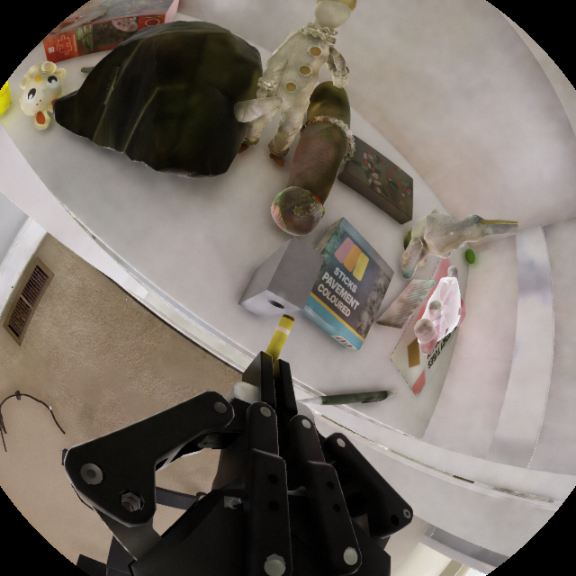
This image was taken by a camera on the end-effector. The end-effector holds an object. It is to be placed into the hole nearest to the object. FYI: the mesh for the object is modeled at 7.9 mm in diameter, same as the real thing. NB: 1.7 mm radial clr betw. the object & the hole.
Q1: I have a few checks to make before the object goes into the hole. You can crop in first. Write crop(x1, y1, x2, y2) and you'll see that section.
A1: crop(260, 280, 360, 380)
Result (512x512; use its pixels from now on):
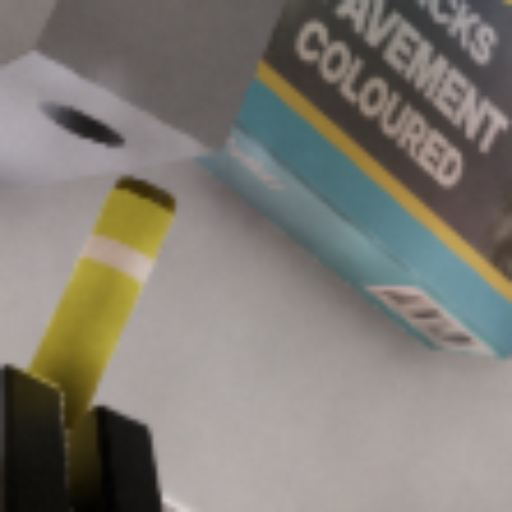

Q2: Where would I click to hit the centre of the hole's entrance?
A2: (81, 124)

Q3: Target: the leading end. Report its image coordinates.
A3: (148, 189)

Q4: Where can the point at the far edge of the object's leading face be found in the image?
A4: (145, 194)

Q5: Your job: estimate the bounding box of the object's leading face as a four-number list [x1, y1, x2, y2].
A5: [119, 174, 178, 203]

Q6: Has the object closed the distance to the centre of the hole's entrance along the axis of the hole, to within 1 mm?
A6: no

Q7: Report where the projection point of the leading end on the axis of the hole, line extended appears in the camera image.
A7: (65, 158)

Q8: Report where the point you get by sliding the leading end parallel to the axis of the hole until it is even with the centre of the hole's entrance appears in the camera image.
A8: (164, 154)

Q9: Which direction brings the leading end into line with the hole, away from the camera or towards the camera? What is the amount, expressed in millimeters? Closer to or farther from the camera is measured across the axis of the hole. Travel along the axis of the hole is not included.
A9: Can't tell exactly from this view: probably between 2.0 mm towards and 8.0 mm away. A closer look or another angle would help.

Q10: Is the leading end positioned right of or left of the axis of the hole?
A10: right

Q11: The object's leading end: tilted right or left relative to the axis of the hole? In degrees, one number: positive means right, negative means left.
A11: 0
